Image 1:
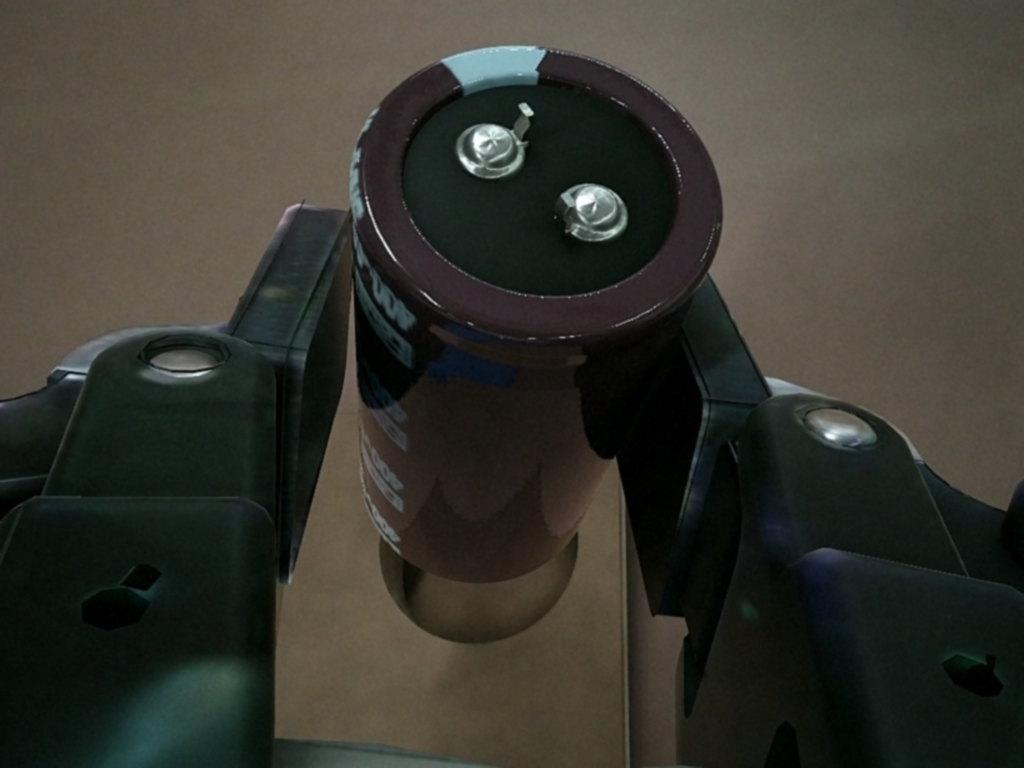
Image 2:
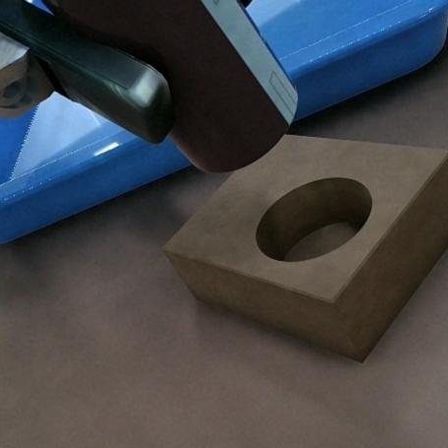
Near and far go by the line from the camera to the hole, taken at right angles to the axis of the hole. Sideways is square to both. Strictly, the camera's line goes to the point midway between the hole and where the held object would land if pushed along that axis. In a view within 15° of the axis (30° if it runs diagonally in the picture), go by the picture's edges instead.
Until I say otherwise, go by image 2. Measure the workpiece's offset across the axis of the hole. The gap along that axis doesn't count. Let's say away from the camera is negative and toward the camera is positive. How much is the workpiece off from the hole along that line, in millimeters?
+2.3 mm
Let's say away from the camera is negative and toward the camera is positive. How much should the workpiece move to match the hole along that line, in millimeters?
-2.3 mm
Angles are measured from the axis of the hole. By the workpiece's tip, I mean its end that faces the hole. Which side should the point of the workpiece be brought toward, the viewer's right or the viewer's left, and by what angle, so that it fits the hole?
The viewer's left, 9°
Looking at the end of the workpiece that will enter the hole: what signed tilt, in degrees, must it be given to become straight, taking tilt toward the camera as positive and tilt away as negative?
11°
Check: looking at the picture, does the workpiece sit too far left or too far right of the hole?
Too far left
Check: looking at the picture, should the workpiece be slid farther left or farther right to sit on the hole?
Farther right
